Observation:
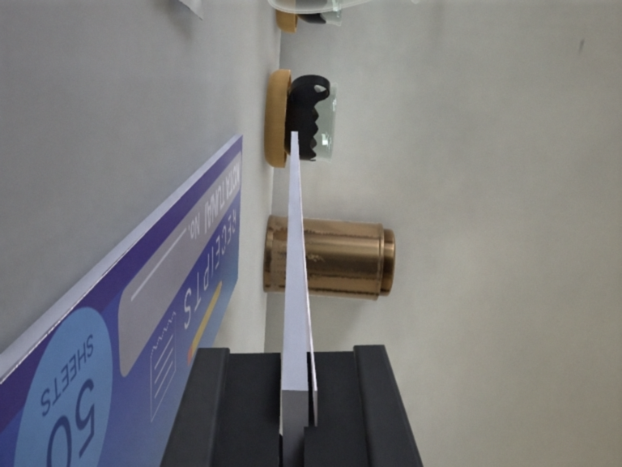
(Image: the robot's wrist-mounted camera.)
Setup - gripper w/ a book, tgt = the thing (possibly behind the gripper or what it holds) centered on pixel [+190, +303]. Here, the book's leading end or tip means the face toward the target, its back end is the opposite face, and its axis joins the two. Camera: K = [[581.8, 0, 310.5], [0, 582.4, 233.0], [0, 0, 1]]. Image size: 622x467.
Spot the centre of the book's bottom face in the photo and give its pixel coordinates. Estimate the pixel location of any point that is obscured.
(291, 296)
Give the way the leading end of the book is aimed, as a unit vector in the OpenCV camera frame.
[-1.00, 0.01, -0.03]
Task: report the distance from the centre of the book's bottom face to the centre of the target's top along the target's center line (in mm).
39
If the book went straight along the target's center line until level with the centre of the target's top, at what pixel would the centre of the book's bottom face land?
(189, 289)
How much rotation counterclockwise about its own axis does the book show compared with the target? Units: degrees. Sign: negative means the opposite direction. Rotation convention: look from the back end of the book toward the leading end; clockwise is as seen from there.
-1
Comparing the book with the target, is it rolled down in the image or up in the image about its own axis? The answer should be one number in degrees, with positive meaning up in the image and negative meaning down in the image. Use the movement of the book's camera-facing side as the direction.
1
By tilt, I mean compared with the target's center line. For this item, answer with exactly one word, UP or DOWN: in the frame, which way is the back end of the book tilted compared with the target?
UP
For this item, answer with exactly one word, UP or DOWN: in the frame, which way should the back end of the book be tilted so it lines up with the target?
DOWN
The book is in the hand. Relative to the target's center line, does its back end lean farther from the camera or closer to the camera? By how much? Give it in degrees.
1° farther
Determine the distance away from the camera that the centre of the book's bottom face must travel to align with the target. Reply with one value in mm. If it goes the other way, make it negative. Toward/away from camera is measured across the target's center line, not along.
6
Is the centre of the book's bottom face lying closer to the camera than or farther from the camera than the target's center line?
closer
